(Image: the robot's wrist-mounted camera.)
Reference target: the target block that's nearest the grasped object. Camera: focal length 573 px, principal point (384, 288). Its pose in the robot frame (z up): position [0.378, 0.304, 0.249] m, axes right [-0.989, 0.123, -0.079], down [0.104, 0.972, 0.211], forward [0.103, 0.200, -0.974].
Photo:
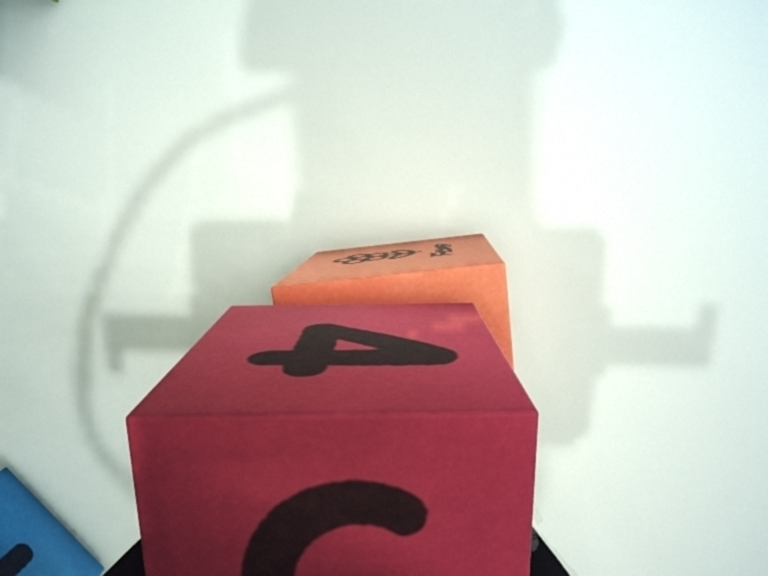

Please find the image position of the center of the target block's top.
(398, 384)
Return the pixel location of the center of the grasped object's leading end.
(354, 414)
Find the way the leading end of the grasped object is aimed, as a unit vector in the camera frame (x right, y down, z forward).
[-0.01, -0.24, 0.97]
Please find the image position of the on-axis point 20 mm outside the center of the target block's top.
(393, 425)
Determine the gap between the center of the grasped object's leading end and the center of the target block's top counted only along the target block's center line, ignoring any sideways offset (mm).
3.9 mm
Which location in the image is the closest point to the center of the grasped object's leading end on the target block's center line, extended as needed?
(397, 391)
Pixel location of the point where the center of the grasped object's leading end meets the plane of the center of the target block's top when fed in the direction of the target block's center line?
(357, 407)
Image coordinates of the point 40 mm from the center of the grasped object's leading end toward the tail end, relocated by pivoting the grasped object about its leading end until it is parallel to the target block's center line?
(320, 530)
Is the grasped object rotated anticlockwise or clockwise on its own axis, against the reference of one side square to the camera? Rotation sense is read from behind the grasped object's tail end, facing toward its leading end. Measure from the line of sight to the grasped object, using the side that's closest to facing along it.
Anticlockwise
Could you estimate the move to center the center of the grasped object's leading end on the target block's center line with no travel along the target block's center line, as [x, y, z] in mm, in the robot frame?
[-9.9, -4.4, 0.0]
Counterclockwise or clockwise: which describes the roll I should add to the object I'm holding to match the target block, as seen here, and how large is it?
Counterclockwise, 7°.
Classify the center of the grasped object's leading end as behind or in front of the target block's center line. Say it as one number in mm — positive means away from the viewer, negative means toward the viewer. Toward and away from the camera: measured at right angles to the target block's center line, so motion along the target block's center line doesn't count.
+7.4
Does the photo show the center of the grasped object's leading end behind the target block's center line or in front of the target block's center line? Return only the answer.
Behind
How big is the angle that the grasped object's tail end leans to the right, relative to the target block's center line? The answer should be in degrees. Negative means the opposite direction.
+5
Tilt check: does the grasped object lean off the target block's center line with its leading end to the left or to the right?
Left
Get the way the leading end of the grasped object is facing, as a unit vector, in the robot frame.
[0.08, -0.04, -1.00]
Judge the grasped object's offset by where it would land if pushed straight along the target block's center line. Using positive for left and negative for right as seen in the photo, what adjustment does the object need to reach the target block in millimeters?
-7.9 mm
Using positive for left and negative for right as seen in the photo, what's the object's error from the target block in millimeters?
+7.9 mm
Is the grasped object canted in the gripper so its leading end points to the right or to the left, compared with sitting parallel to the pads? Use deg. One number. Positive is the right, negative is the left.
0
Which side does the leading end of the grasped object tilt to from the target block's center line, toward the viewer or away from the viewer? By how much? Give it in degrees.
0 deg
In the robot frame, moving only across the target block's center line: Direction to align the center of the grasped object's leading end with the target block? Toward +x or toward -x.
-x
